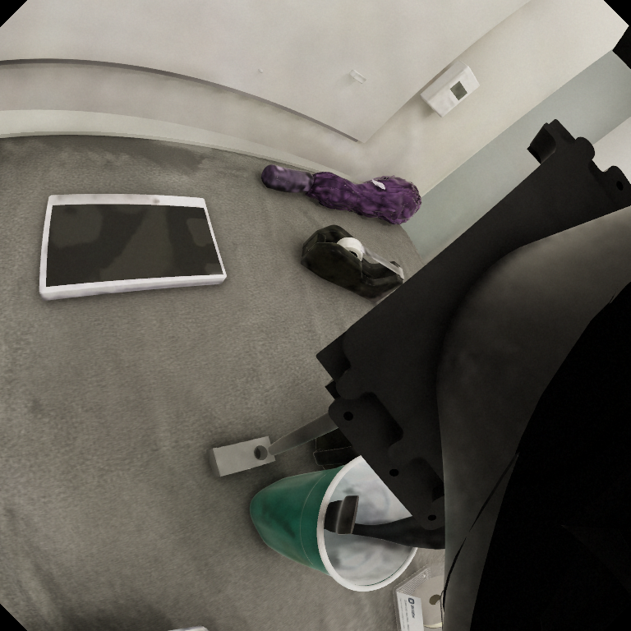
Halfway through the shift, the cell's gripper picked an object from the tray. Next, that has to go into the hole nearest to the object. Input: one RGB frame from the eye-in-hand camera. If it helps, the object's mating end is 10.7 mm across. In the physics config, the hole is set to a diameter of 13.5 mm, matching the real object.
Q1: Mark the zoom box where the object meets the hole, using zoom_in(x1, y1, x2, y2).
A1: zoom_in(220, 410, 320, 510)
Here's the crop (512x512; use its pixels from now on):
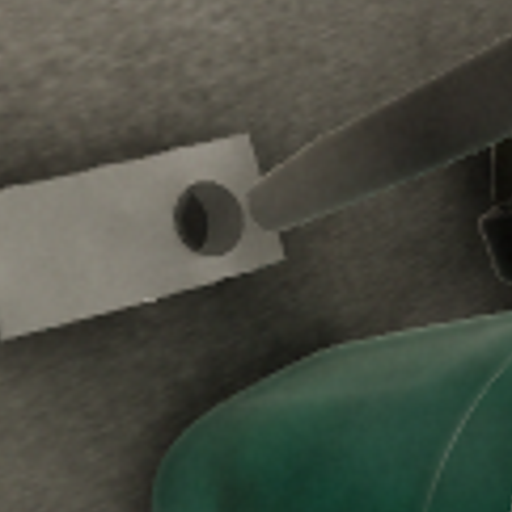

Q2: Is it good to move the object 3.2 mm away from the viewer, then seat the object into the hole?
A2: Not yet. That move goes the wrong way. Tilt the object's tail end 10.6 deg toward the bottom of the picture and 6.1 deg toward the viewer, pivoting on its leading end. Shift the object 3.2 mm toward the viewer. Then slide it straight in.

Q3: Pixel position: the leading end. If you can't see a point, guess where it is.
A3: (265, 208)

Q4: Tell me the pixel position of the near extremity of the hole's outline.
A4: (173, 223)

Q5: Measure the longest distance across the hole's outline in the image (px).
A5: 78

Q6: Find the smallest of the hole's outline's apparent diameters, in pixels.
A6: 69

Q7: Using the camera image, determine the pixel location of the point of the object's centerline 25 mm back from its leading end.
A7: (351, 165)

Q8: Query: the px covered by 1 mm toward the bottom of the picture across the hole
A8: 5.7

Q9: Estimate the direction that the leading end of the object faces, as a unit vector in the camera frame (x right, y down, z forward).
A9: [-0.62, 0.58, 0.52]

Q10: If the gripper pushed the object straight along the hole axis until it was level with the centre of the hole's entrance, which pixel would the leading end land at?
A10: (225, 213)

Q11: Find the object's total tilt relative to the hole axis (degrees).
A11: 12.2
